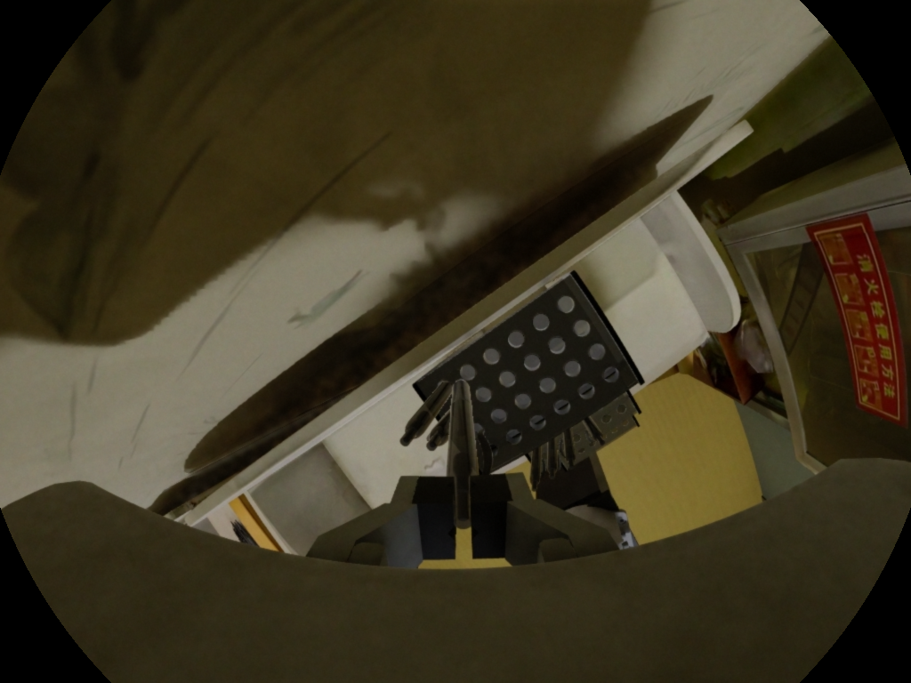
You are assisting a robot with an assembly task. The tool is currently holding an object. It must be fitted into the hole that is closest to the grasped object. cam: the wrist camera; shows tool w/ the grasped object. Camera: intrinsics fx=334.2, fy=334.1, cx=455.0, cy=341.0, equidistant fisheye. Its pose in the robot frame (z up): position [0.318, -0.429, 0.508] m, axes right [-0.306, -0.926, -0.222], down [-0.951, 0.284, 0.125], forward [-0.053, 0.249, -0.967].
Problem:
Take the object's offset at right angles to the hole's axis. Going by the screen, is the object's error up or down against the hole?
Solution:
The error is down on the screen.
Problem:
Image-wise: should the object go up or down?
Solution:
Up
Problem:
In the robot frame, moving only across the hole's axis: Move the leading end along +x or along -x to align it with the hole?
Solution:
+x
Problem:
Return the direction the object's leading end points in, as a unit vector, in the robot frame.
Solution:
[0.08, 0.20, -0.98]
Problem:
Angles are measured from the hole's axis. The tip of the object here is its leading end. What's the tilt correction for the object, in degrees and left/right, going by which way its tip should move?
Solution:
12° right
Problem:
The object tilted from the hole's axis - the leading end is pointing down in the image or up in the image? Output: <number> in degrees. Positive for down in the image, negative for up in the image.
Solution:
-1
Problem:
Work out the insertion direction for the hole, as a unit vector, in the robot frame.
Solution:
[0.00, 0.00, -1.00]
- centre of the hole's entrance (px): (467,372)
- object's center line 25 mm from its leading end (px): (460,392)
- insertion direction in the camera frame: [0.22, -0.13, 0.97]
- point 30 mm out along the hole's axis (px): (458,383)
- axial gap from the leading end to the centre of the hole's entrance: 15.7 mm
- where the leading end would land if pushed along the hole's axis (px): (465,376)
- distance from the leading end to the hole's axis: 2.9 mm
